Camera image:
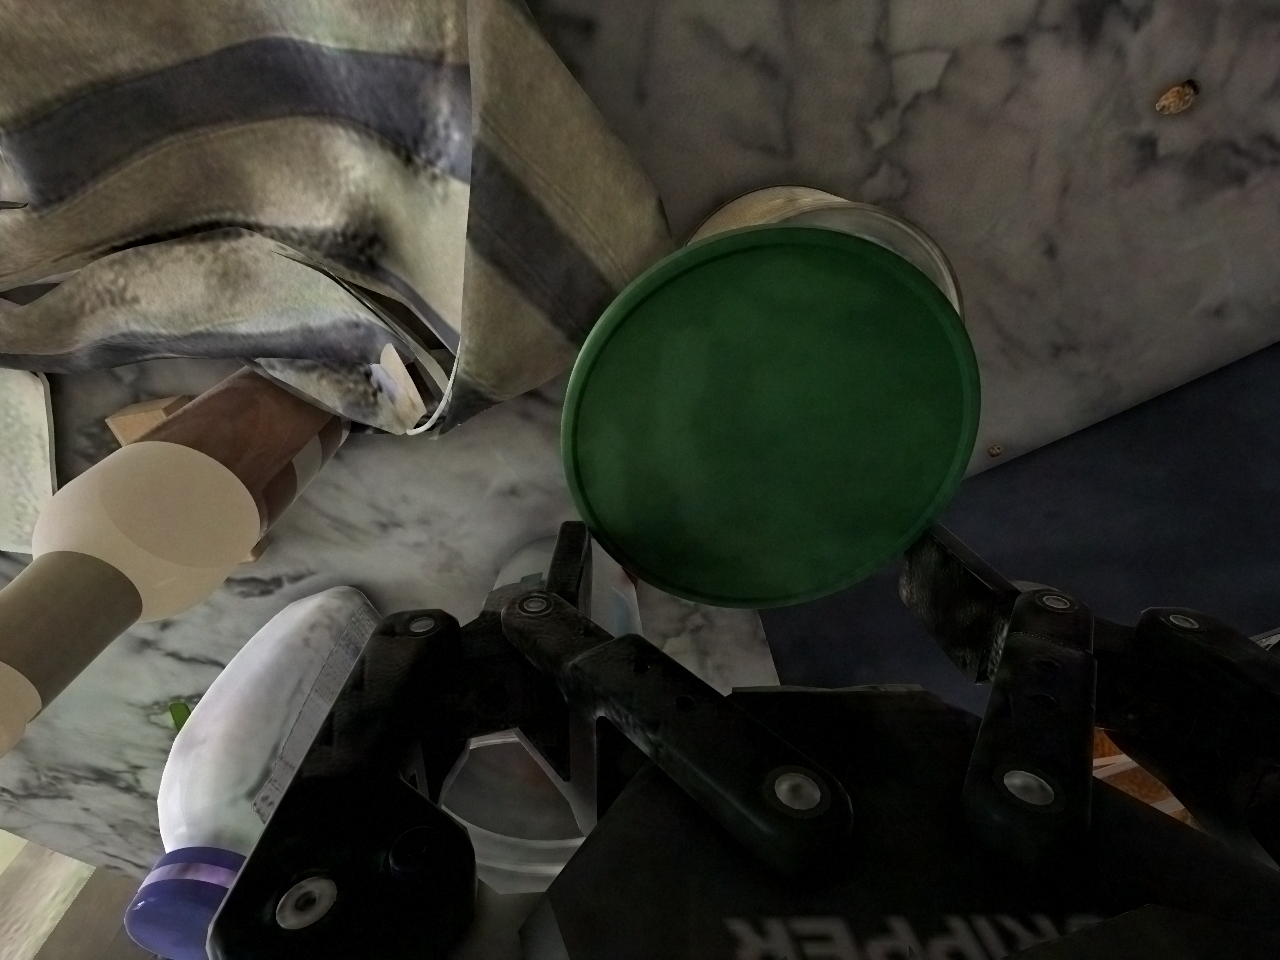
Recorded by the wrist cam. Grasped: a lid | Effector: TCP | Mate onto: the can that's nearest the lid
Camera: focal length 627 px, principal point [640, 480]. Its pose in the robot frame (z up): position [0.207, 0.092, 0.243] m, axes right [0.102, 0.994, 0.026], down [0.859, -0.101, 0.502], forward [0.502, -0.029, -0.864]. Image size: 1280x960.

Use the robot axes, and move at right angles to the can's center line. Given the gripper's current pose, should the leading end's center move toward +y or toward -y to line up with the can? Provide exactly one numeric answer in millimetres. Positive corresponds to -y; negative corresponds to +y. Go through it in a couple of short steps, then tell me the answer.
Move to the right ≈ 27.0 mm, along [0.10, 0.99, 0.00]
Move toward the bottom of the picture ≈ -0.8 mm, along [0.99, -0.10, 0.00]
y: 27.0 × 0.99 + -0.8 × -0.1 = 26.8 mm
Answer: -26.8
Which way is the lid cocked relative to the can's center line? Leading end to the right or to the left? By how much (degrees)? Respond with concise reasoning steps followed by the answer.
Leading end at [763, 436]
10 mm back along its center line: [771, 456]
If it were straight, that would be at [772, 457]
The difference has a component of 0.3 px to the left
At about 4.61 px/mm, that's 0.3 / 4.61 = 0.1 mm
Its back end leans asin(0.1 / 10) = 1° that way, so its leading end points to the right
Answer: Right, 1°
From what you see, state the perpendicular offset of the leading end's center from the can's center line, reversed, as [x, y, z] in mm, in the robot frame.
[1.9, 26.9, 0.0]
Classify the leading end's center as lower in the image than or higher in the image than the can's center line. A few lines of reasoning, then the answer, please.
Leading end at [763, 436], can at [820, 358]
Gap along the axis ≈ 50.4 mm
Pushed straight on, it lands at [730, 361]
Its miss has a component of 2.7 px toward the bottom of the picture
Scale that way ≈ 3.23 px/mm
Offset = 2.7 / 3.23 = 0.8 mm
Answer: Lower
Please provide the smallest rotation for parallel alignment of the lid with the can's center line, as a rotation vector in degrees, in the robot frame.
[0, 1, 0]
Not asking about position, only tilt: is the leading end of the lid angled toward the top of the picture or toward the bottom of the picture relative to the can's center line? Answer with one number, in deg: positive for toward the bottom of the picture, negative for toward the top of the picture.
1
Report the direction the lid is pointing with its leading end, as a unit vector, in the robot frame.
[0.01, 0.01, -1.00]
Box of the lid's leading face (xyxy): [563, 222, 967, 592]
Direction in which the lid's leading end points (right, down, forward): [-0.02, -0.49, 0.87]
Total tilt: 1°
